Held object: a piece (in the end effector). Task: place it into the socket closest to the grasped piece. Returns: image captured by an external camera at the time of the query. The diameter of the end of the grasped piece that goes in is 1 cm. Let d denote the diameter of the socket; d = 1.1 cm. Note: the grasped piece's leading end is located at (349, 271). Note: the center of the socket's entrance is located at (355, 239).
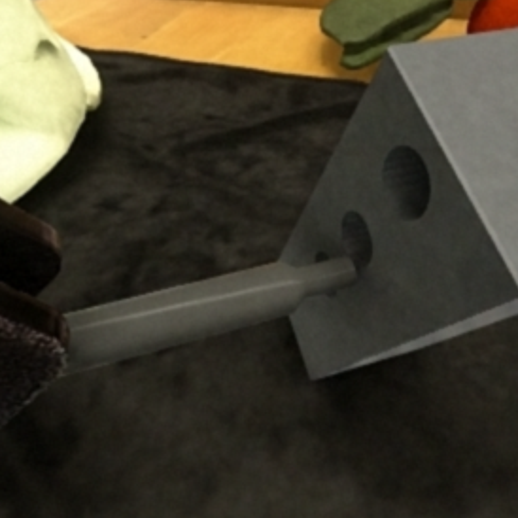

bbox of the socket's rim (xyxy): [341, 210, 372, 268]
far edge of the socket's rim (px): (343, 243)
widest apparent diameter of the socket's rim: 59 px
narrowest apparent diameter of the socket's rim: 29 px
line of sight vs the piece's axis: 65°
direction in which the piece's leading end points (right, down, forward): [0.96, -0.23, 0.17]
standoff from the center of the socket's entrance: 0.0015 m
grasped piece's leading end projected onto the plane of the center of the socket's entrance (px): (356, 269)
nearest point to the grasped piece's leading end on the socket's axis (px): (348, 241)
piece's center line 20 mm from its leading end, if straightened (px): (250, 295)
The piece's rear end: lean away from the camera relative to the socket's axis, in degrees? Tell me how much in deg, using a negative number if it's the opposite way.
1
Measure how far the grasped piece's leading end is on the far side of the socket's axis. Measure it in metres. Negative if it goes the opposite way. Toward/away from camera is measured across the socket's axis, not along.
0.0029
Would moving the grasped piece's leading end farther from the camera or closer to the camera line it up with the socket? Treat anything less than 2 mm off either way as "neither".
closer
